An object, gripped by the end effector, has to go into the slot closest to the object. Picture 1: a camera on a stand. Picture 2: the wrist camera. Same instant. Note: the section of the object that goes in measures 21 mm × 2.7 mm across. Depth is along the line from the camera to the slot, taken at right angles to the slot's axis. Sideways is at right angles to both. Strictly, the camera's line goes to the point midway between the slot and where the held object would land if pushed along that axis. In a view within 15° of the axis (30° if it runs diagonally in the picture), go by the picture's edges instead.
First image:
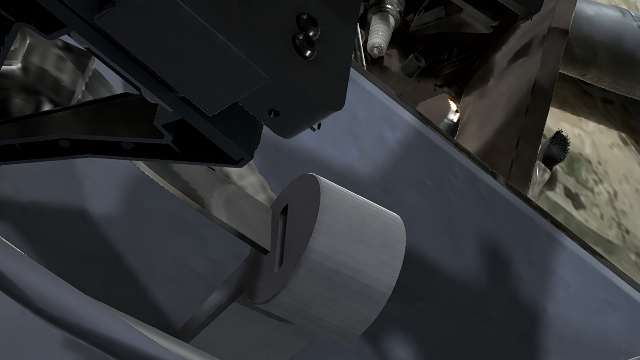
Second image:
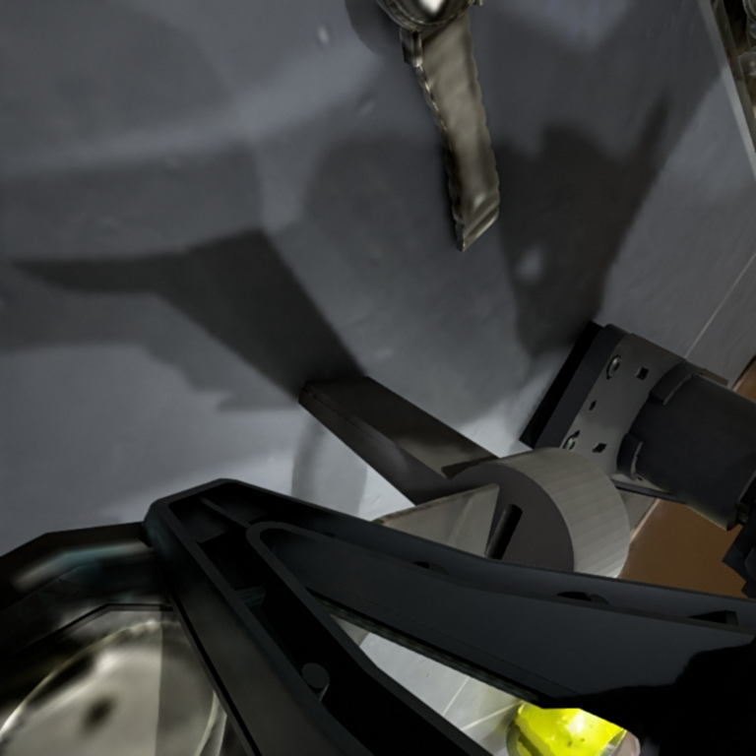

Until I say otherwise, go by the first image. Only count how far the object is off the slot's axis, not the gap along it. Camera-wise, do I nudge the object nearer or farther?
nearer
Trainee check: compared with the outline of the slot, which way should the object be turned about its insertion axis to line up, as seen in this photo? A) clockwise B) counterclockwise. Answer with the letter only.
A
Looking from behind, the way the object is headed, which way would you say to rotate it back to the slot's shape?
Clockwise.
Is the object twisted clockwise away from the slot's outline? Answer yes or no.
No
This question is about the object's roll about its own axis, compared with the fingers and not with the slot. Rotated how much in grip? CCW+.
+15°
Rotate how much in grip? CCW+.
-15°
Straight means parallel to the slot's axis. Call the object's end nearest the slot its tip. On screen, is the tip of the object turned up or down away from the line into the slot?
down
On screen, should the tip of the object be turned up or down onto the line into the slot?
up
